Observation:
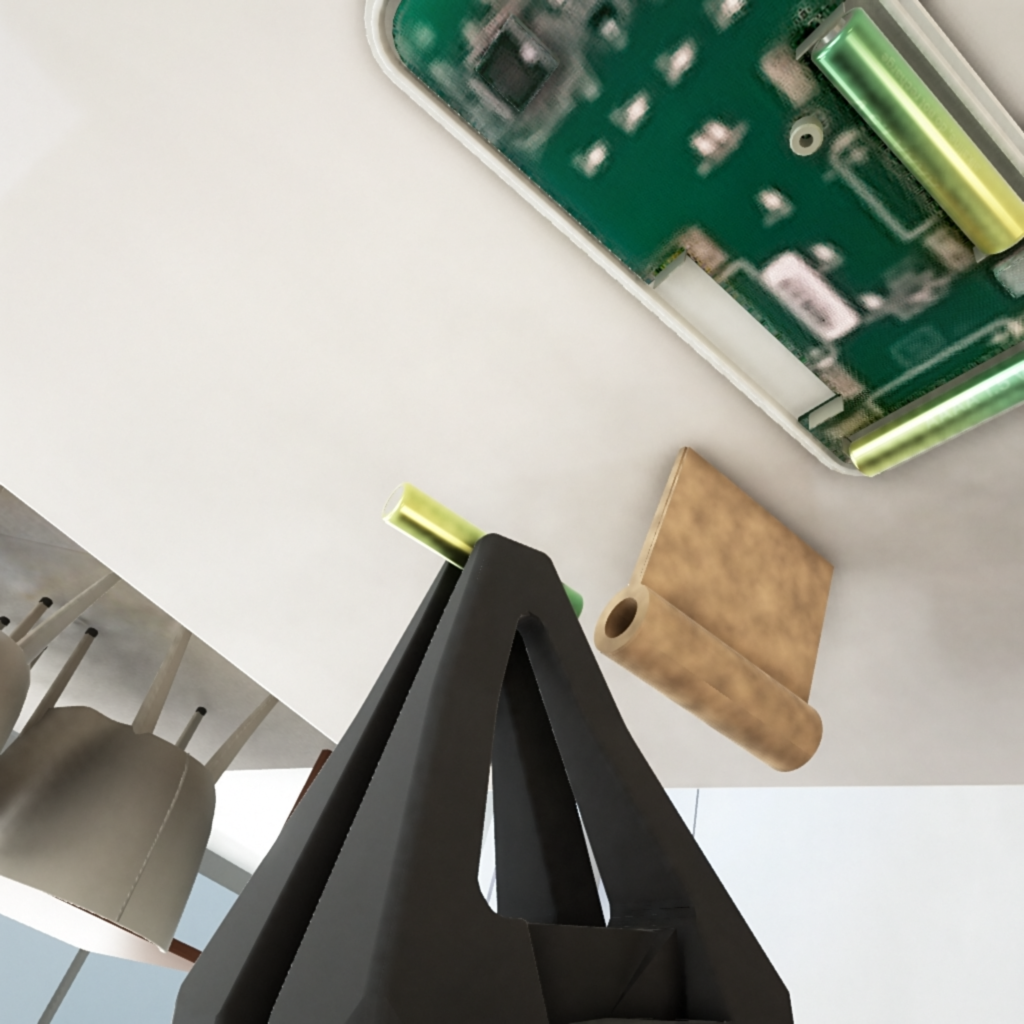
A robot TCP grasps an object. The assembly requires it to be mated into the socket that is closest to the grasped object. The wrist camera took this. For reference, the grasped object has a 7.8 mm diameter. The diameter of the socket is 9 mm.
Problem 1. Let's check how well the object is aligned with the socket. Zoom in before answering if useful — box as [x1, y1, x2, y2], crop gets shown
[510, 560, 670, 720]
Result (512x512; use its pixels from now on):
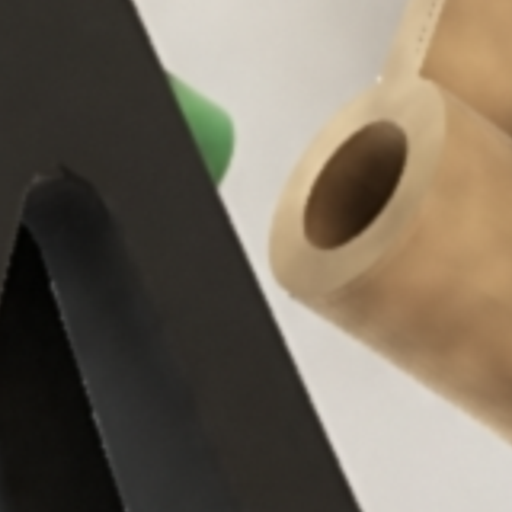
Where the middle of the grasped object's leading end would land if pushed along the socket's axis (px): (314, 248)

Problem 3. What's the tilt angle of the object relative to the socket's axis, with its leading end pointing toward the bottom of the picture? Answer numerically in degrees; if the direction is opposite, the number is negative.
-2
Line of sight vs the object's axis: 58 degrees
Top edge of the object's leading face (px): (240, 117)

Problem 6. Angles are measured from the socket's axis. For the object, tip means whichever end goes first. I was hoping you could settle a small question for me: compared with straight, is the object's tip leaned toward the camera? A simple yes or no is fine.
No

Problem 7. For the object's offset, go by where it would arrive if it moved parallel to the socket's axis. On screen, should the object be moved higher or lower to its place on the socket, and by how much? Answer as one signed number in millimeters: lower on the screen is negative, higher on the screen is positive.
+4.6 mm

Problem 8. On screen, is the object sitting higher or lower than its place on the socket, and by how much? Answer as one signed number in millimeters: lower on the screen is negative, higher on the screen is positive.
-4.6 mm
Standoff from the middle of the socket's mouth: 8.9 mm
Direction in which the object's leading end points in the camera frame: [0.76, 0.51, 0.41]
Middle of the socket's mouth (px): (354, 184)
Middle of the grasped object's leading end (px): (204, 173)
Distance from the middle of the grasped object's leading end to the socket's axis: 4.6 mm
